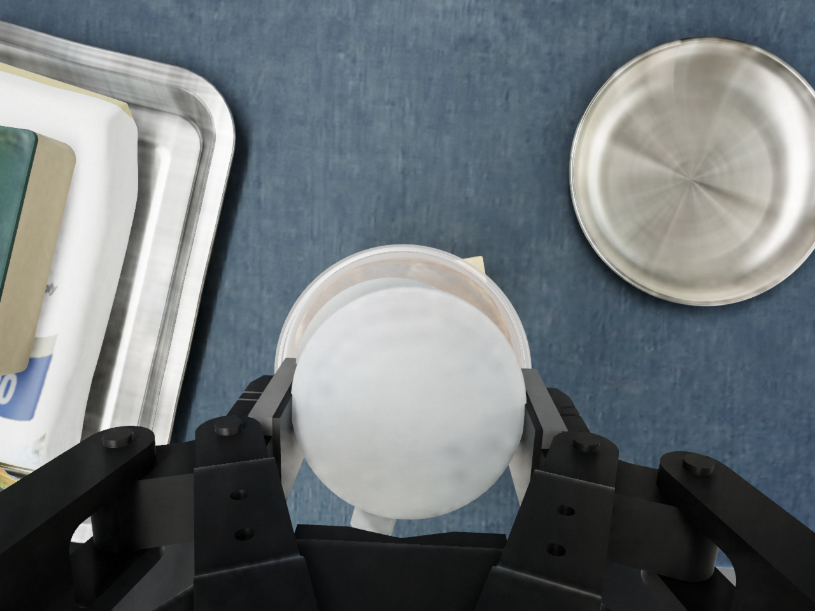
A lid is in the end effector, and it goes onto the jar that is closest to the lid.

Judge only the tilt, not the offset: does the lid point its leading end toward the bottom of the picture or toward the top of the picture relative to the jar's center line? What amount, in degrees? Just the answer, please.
Up, 3 degrees
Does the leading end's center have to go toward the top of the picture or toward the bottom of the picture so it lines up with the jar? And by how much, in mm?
Up, 3.8 mm
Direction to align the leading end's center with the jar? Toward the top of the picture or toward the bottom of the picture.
Up
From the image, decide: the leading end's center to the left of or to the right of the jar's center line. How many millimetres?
Right, 4.2 mm
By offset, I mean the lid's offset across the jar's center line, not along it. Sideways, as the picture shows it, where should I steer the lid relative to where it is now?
Further left
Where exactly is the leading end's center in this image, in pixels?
(408, 395)
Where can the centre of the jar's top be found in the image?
(391, 374)
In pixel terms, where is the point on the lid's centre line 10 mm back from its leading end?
(408, 405)
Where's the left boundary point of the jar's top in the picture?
(294, 374)
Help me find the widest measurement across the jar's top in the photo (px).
196 px
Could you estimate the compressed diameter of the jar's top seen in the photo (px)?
192 px
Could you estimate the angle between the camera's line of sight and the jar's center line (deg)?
8 degrees
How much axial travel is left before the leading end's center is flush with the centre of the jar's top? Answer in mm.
Unclear when looking along the axis: about 0 to 10 mm. A look from the side would help.
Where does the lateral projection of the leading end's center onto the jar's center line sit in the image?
(390, 379)
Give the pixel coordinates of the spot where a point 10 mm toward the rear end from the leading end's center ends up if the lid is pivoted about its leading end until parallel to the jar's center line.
(408, 403)
